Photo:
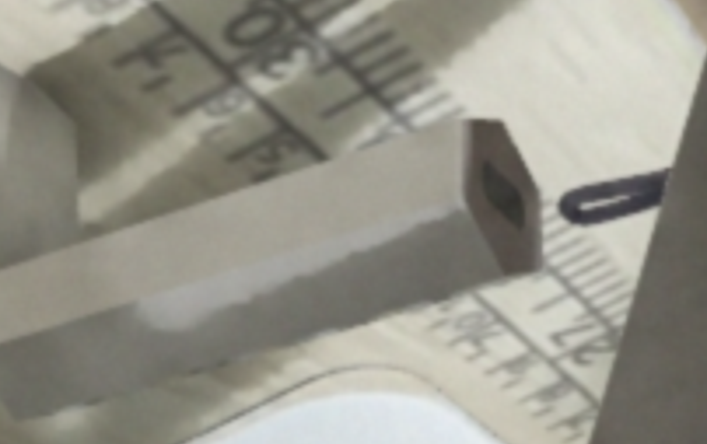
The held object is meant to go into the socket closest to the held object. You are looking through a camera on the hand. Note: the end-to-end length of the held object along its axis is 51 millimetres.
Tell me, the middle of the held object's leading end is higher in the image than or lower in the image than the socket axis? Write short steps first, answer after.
Leading end at (561, 213), socket at (503, 195)
Gap along the axis ≈ 3.9 mm
Pushed straight in, it lands at (520, 225)
Its miss has a component of 33.6 px down in the image
Scale that way ≈ 11.72 px/mm
Offset = 33.6 / 11.72 = 2.9 mm
=> lower
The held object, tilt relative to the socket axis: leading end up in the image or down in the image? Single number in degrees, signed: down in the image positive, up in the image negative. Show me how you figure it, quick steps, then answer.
Leading end at (561, 213)
10 mm back along its center line: (663, 187)
If it were straight, that would be at (667, 180)
The difference has a component of 5.2 px down in the image
At about 12.07 px/mm, that's 5.2 / 12.07 = 0.4 mm
Its rear end leans asin(0.4 / 10) = 2° that way, so its leading end points up in the image
=> -2
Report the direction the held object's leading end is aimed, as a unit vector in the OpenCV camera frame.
[-0.88, 0.22, 0.43]
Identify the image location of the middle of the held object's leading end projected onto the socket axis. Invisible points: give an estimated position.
(545, 182)
